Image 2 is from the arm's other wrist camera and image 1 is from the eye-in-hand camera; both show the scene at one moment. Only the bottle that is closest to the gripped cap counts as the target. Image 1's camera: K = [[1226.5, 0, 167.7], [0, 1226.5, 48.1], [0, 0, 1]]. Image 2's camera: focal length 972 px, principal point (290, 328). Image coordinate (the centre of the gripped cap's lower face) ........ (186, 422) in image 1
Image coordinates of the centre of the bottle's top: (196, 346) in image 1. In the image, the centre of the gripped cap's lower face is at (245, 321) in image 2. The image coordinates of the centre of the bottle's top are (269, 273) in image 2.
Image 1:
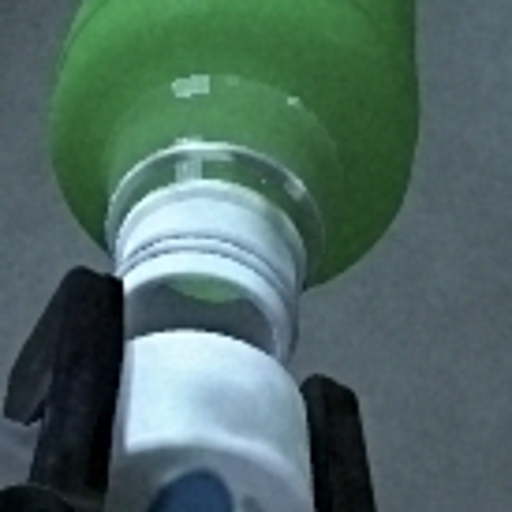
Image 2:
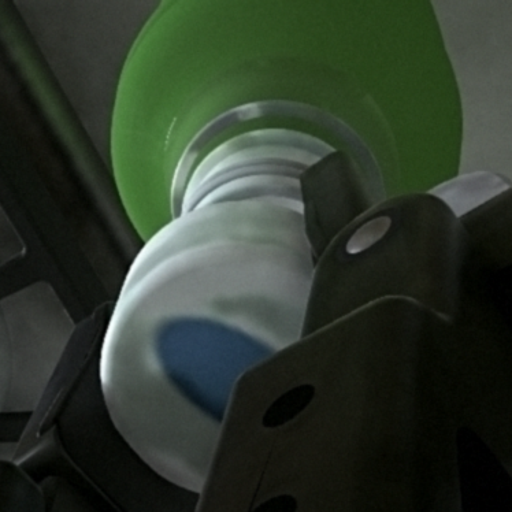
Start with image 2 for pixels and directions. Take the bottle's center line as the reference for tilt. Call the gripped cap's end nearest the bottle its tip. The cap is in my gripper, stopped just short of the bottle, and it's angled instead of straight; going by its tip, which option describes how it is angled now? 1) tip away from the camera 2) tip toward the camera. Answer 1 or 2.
1
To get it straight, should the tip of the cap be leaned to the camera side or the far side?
Lean it 6° to the camera side.
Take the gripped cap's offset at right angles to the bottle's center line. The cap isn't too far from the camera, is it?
No, it isn't.
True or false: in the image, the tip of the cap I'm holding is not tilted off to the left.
False
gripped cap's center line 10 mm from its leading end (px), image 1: (185, 485)
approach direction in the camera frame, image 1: [0.12, -0.47, 0.87]
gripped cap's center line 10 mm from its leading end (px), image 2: (242, 355)
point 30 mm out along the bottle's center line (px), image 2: (255, 389)
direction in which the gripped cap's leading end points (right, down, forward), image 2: [-0.01, -0.39, 0.92]
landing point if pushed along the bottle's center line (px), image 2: (254, 264)
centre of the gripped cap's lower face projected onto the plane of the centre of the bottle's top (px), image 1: (199, 332)
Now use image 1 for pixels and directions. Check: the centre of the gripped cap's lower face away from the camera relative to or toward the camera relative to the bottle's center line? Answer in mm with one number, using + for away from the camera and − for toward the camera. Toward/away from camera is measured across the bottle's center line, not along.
-2.4
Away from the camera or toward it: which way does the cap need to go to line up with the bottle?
away
